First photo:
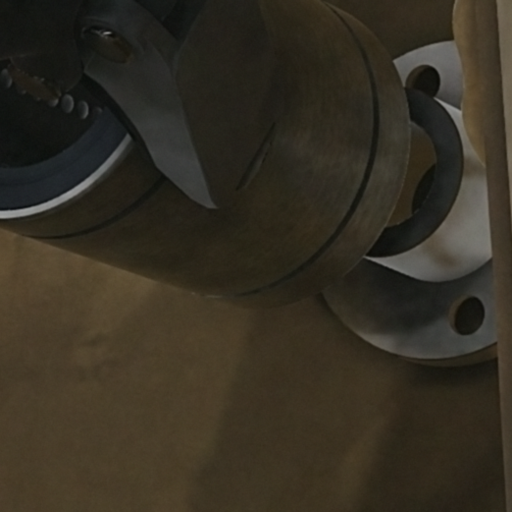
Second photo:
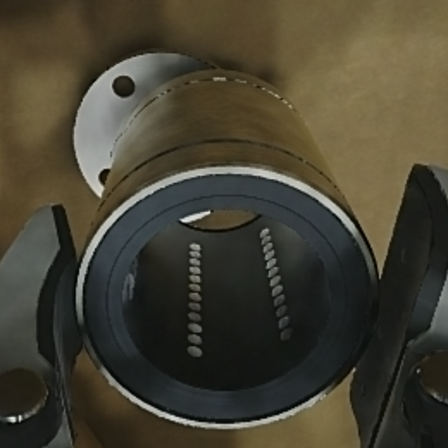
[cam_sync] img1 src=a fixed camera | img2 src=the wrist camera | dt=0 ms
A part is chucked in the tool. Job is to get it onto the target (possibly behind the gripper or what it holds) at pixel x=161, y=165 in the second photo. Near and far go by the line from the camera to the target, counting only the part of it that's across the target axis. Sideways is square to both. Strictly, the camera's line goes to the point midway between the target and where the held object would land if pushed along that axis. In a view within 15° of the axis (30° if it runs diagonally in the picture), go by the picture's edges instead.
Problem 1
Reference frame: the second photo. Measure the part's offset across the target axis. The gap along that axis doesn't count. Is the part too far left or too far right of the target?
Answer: right
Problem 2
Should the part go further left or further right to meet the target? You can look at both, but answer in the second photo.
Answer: left
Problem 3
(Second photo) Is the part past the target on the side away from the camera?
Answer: No
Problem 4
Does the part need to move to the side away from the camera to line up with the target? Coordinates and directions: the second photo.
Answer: Yes
